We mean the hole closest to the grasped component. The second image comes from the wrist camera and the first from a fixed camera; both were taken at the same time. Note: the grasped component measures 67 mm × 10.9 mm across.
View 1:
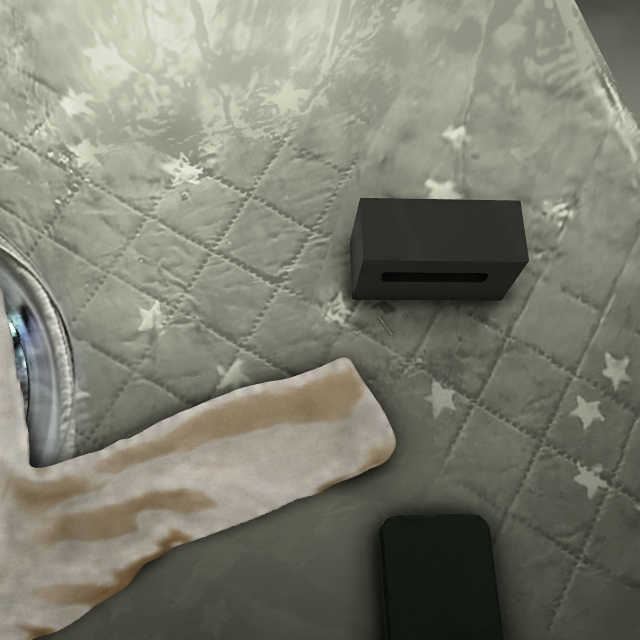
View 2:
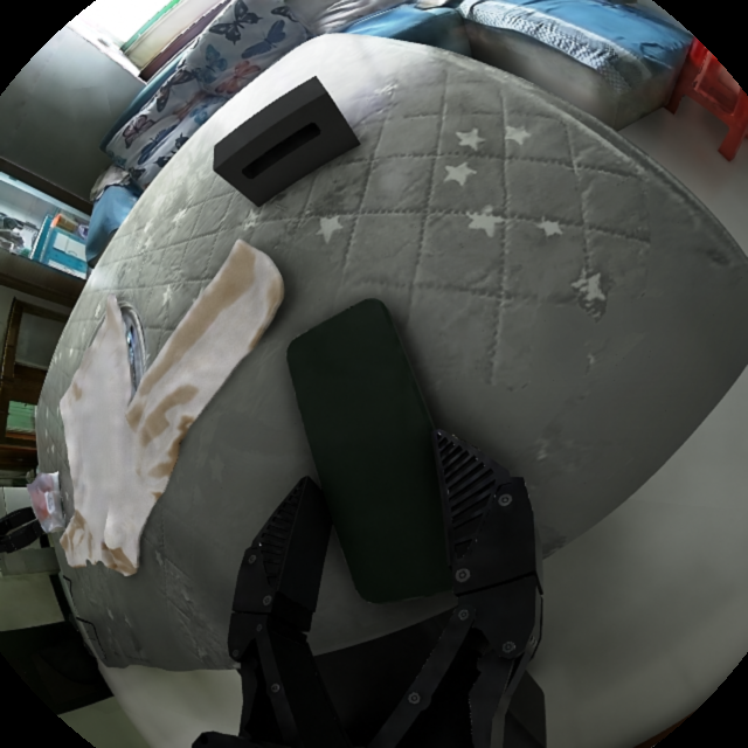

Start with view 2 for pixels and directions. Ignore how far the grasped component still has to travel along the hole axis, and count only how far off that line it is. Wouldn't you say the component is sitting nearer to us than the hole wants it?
No
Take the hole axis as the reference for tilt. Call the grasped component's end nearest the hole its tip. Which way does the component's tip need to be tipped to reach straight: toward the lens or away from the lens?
Toward the lens, by 2°.
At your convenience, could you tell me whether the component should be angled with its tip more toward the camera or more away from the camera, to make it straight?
Toward
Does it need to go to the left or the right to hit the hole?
left
